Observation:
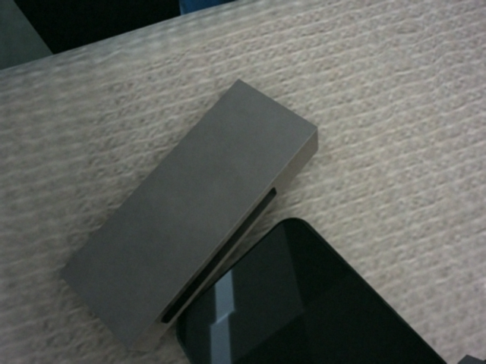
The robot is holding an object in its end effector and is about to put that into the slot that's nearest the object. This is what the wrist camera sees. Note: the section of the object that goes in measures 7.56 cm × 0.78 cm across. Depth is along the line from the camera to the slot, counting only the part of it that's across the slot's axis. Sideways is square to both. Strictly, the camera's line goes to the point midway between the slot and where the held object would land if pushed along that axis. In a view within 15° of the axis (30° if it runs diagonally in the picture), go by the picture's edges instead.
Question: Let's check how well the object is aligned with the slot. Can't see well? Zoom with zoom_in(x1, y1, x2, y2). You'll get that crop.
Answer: zoom_in(80, 84, 360, 364)
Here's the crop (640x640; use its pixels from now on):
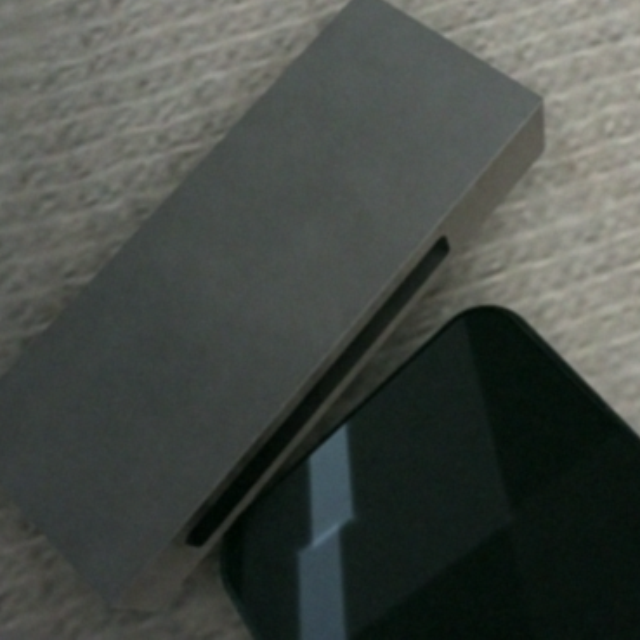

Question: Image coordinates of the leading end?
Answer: (349, 418)

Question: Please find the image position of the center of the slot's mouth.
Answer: (324, 388)

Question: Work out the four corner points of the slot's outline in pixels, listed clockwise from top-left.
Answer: (444, 231), (450, 251), (201, 548), (181, 543)

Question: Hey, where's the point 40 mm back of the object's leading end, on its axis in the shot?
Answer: (476, 585)

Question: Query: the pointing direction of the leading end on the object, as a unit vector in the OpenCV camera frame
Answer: [-0.56, -0.60, 0.57]

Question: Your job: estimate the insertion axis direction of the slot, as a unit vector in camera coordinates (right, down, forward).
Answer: [-0.74, -0.55, 0.39]

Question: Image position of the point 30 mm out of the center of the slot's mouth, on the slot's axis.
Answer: (439, 485)

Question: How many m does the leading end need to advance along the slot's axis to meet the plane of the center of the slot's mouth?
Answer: 0.009 m

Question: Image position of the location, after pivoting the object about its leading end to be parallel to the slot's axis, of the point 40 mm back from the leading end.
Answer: (513, 558)

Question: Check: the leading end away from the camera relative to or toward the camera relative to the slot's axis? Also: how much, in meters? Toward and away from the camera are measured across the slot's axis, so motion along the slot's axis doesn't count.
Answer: Toward, 0.002 m

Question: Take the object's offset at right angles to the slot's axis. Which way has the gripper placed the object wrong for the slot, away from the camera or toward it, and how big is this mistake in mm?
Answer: Toward the camera, 2 mm.

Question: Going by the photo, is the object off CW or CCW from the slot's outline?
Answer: It's off 6° CCW.

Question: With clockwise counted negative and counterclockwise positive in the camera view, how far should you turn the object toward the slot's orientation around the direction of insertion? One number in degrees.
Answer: -6°

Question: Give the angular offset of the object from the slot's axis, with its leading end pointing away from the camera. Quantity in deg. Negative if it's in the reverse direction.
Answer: +11

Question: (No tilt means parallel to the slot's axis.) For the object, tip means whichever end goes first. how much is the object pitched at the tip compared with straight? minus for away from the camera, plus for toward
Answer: -11°

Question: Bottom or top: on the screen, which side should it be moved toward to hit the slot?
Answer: top

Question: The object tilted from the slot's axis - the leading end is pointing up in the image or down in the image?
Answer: Up
